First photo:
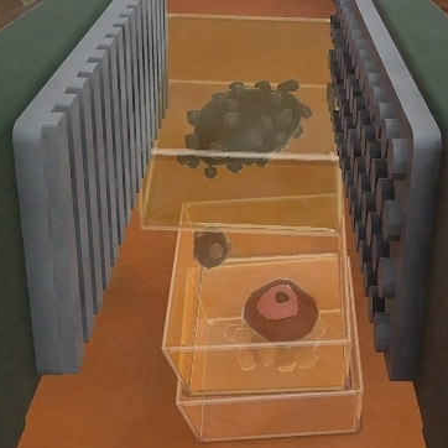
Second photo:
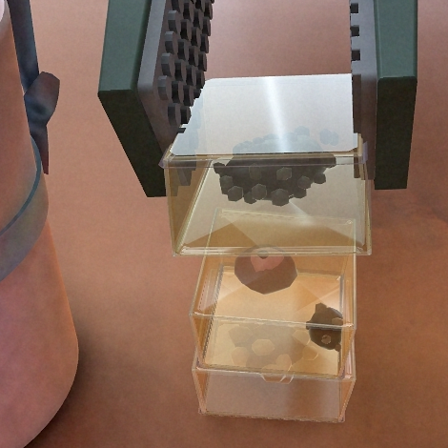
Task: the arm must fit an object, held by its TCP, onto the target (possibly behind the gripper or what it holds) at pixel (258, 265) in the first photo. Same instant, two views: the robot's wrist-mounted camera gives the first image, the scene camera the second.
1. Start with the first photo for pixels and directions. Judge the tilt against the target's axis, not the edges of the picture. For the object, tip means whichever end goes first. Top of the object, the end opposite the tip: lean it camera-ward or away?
Away
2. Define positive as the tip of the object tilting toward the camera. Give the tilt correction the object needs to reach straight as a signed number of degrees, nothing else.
6
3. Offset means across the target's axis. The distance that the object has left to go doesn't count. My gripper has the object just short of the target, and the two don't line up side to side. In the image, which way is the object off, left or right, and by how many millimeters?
Right, 1 mm
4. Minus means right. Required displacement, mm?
1 mm
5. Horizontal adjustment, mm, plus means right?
-1 mm
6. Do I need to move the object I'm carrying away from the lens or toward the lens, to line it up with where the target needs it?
I need to move it toward the lens.
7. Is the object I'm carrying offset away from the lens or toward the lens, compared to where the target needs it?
It's offset away from the lens.
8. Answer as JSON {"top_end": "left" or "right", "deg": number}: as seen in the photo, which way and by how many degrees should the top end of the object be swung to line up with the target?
{"top_end": "left", "deg": 6}
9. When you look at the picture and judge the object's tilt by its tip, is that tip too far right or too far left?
The tip is too far left.
